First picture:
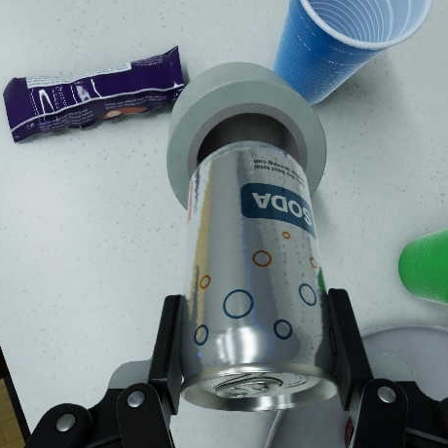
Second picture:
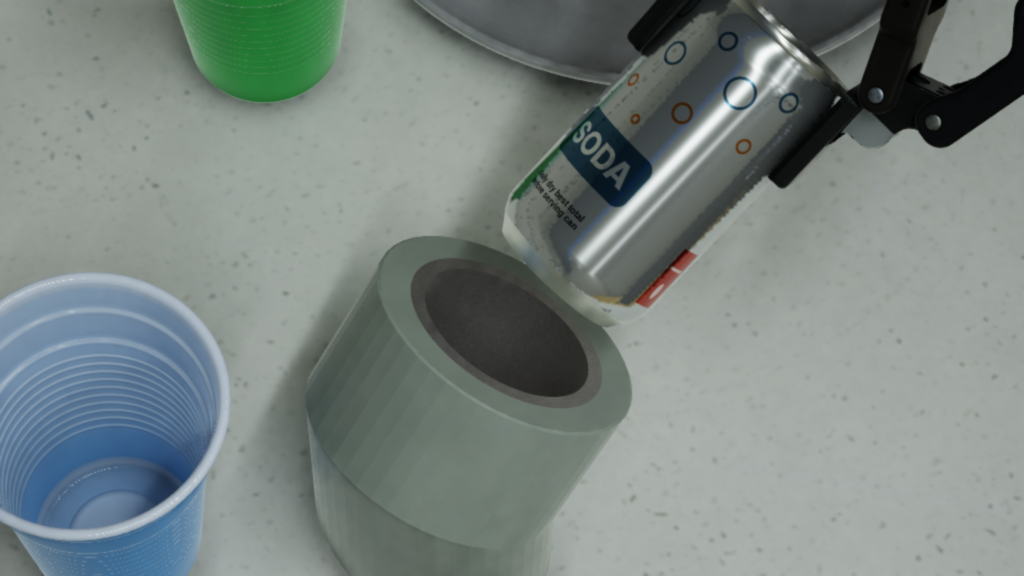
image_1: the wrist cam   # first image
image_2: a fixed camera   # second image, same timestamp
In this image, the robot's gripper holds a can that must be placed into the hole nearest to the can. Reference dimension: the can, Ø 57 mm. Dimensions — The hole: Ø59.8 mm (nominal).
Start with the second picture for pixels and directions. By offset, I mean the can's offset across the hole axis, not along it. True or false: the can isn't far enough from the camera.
True
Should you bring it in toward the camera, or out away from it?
Out away from it
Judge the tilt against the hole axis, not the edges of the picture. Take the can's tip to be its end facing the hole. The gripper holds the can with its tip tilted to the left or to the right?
The tip is tilted to the left.
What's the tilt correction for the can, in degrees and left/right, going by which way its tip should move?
9° right
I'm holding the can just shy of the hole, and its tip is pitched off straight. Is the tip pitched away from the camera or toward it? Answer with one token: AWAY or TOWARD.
TOWARD
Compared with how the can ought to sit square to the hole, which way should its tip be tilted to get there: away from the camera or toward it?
Away from the camera
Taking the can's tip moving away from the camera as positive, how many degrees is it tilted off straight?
-19°
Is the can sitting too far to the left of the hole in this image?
No
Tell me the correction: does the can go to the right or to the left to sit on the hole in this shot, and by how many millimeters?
To the left, 3.2 millimeters
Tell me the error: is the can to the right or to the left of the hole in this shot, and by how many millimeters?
To the right, 3.2 millimeters
